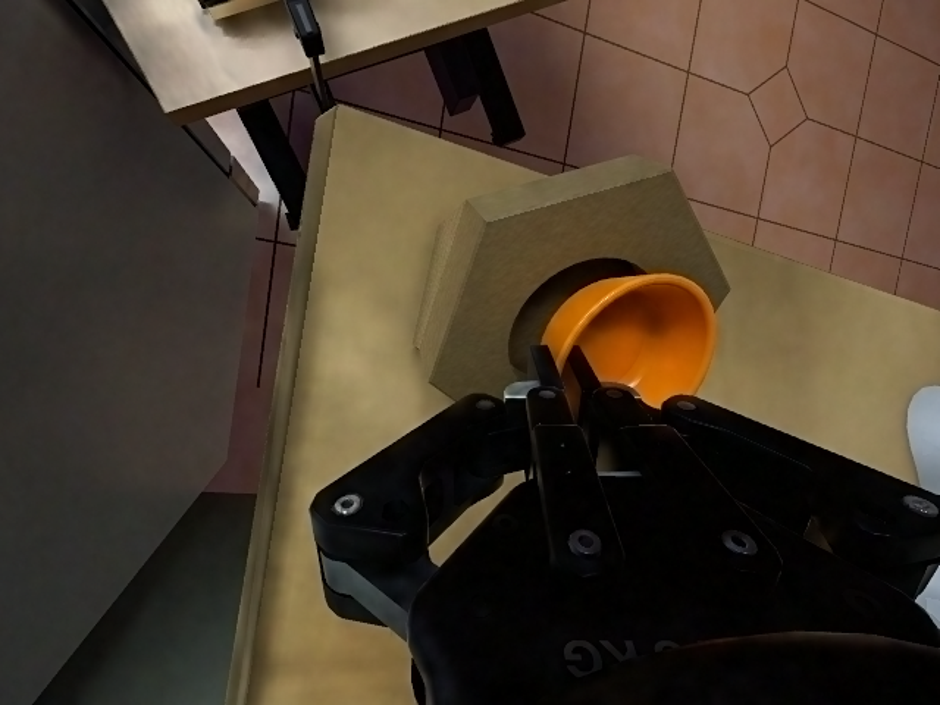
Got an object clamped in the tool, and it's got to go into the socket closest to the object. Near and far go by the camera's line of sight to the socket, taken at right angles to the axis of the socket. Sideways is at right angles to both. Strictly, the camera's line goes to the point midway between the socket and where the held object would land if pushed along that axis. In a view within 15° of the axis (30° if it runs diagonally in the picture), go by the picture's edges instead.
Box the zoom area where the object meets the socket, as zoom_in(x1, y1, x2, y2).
zoom_in(430, 190, 740, 500)
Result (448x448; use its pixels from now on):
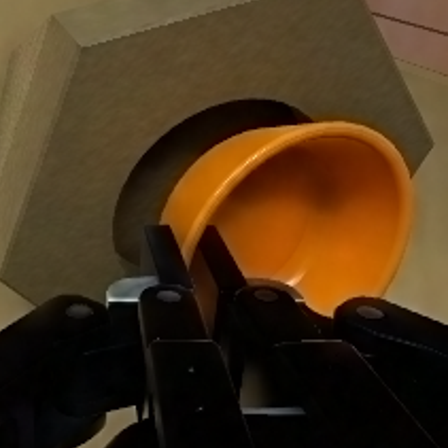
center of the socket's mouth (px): (223, 210)
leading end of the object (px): (240, 223)
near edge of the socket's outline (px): (159, 137)
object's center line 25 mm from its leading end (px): (295, 259)
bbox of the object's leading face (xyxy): [154, 128, 321, 308]
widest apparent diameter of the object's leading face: 199 px
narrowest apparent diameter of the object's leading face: 143 px
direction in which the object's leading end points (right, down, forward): [-0.35, -0.41, 0.84]
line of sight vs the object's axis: 44 degrees
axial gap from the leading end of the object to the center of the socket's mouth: 6.2 mm
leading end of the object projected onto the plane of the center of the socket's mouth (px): (231, 213)
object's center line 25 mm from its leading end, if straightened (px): (283, 272)
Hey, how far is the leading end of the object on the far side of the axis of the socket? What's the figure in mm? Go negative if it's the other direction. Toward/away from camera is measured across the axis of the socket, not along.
3.0
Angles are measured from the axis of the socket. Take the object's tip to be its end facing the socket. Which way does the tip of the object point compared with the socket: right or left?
Left
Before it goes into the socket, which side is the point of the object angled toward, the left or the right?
It's angled toward the left.
